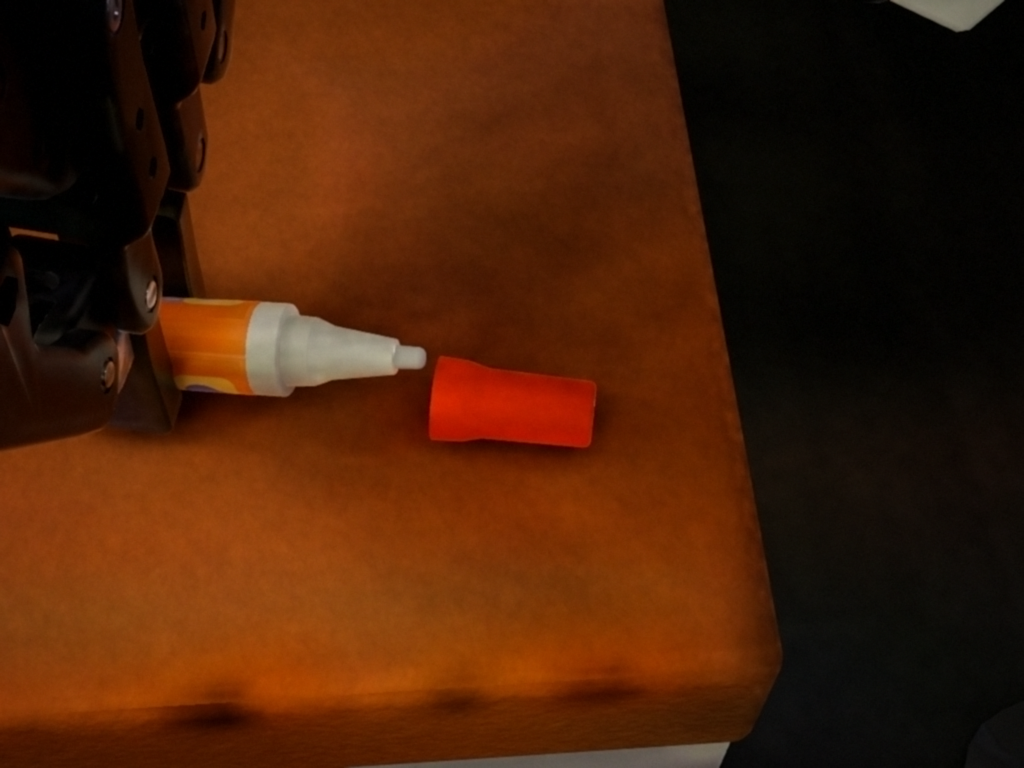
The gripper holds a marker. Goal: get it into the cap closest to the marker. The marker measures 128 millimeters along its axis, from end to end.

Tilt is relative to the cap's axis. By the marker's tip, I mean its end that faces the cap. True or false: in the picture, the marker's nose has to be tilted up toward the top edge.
False

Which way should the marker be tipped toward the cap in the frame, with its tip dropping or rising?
dropping

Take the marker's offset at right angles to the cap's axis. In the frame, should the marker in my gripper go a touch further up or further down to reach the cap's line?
down

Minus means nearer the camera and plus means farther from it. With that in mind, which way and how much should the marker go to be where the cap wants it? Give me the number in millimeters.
+7.1 mm

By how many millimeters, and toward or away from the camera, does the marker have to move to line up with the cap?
7.1 mm away from the camera.

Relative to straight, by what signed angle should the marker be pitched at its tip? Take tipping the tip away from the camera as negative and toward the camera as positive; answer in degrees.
-5°
